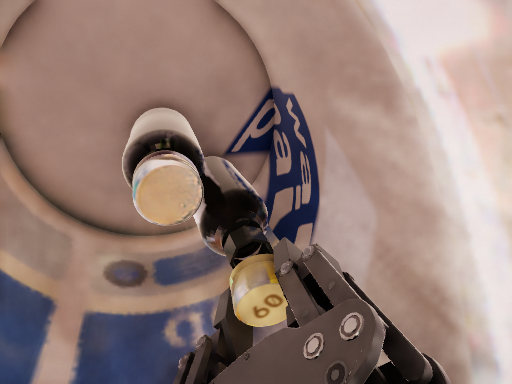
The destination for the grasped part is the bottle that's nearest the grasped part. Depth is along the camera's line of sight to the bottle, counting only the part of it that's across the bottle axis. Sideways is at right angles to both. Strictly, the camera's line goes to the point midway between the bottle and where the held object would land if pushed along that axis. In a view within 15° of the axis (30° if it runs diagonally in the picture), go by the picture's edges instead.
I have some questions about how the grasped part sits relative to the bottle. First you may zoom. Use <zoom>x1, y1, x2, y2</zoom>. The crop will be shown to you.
<zoom>210, 230, 310, 330</zoom>
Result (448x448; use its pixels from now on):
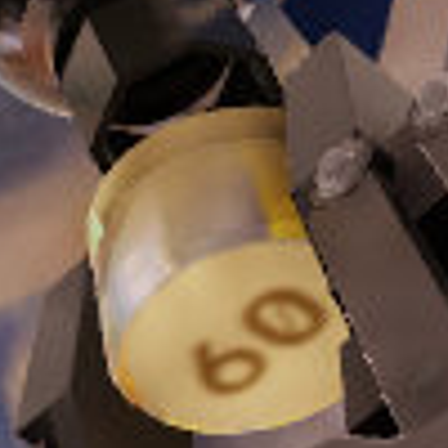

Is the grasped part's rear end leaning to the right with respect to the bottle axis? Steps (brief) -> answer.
Leading end at (229, 209)
10 mm back along its center line: (245, 286)
If it were straight, that would be at (264, 274)
The difference has a component of 22.1 px to the left
At about 10.9 px/mm, that's 22.1 / 10.9 = 2.0 mm
Its rear end leans asin(2.0 / 10) = 12° that way, so its leading end points to the right
So: No

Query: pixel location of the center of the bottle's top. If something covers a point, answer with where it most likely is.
(192, 130)

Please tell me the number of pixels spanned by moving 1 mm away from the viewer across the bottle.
7.5

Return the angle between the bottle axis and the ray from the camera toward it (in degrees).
38°

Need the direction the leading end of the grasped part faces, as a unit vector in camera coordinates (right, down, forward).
[-0.14, -0.49, 0.86]

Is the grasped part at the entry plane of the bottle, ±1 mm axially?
No

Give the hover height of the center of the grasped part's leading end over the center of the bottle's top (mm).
13.8 mm

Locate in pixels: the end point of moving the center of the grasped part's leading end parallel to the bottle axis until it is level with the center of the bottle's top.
(186, 132)
